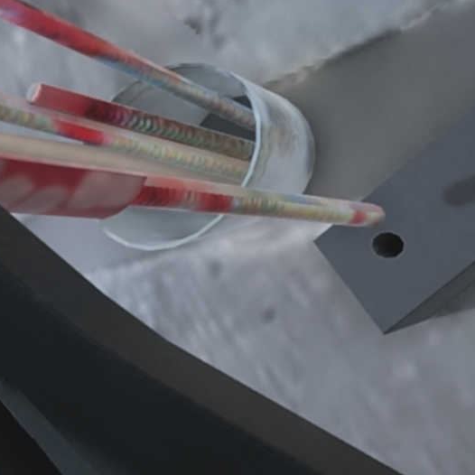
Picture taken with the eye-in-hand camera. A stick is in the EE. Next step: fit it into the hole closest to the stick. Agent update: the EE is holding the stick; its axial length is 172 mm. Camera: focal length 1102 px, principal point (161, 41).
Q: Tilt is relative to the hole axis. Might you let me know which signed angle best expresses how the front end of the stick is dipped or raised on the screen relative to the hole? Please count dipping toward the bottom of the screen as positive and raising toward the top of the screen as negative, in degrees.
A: +2°
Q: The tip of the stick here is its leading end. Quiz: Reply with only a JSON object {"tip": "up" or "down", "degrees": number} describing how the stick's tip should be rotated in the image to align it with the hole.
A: {"tip": "up", "degrees": 2}
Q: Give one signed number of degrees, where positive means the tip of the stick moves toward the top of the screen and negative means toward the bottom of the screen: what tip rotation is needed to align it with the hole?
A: 2
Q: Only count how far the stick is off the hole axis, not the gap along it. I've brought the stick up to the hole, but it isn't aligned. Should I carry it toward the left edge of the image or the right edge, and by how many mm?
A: The left edge, 1 mm
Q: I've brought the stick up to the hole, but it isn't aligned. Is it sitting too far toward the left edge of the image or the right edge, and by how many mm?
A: The right edge, 1 mm
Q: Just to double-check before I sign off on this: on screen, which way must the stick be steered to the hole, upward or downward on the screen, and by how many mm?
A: Downward, 6 mm
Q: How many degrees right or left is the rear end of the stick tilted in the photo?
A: 7° left.
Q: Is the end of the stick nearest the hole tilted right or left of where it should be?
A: right
